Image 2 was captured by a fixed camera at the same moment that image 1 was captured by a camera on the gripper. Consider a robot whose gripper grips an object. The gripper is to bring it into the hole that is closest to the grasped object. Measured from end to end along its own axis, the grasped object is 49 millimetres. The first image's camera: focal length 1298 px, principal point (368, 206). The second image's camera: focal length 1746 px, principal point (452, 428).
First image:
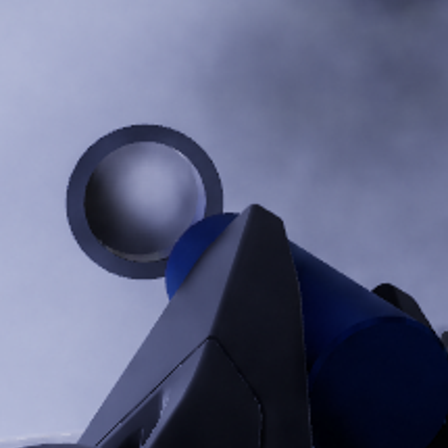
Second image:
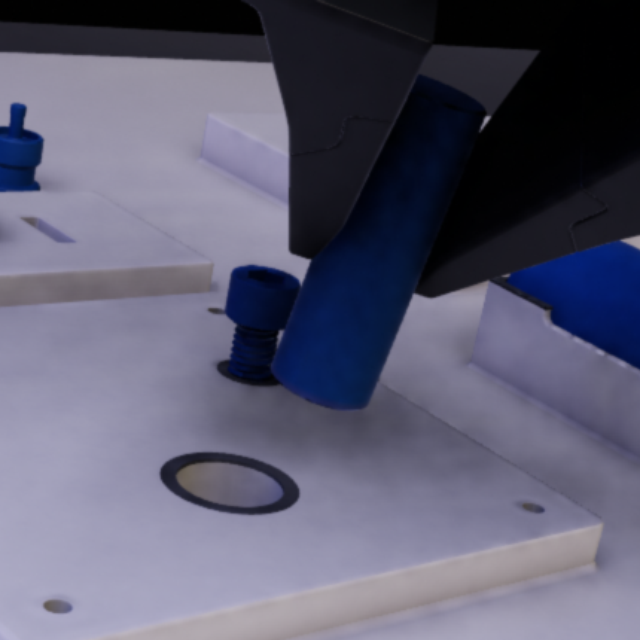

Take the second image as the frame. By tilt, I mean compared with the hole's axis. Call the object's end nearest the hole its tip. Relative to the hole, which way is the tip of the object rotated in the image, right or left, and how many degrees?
Left, 10 degrees
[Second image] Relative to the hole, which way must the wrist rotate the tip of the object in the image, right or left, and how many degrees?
Right, 10 degrees
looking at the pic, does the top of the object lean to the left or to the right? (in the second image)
right
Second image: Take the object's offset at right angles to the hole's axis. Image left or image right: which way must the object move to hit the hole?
Image left
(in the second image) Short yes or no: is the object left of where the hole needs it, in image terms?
No
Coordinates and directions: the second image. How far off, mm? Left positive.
-11 mm
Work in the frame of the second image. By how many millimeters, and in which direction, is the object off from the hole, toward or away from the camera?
1 mm toward the camera
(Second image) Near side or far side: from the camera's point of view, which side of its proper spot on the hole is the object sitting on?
Near side
